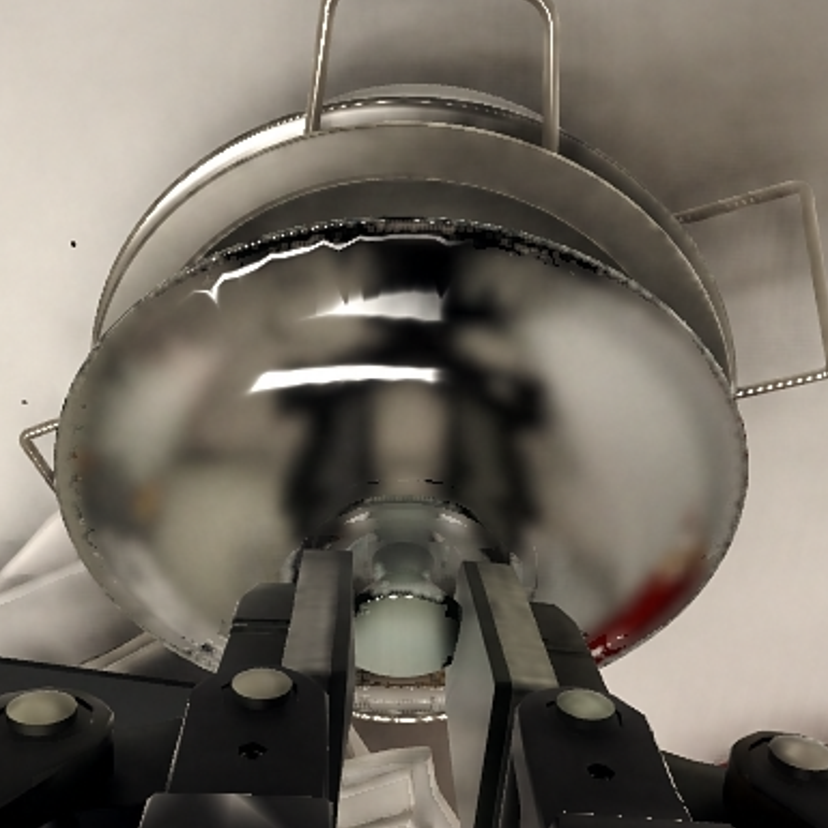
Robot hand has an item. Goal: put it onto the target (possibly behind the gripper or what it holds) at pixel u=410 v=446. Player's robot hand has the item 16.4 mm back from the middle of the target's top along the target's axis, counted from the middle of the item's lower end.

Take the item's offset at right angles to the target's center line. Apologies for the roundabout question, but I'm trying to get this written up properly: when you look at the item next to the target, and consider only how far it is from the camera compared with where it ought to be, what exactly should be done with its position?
Move it closer to the camera
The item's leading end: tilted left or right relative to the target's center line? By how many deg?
3° left
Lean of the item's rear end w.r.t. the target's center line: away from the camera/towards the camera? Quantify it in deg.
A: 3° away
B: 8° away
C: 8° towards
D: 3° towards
B
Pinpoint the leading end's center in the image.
[403, 518]
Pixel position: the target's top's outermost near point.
[436, 122]
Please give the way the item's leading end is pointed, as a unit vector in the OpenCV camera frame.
[-0.01, -0.70, 0.72]
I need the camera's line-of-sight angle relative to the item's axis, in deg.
46
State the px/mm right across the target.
6.4
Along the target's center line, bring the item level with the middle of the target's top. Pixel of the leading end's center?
[408, 453]
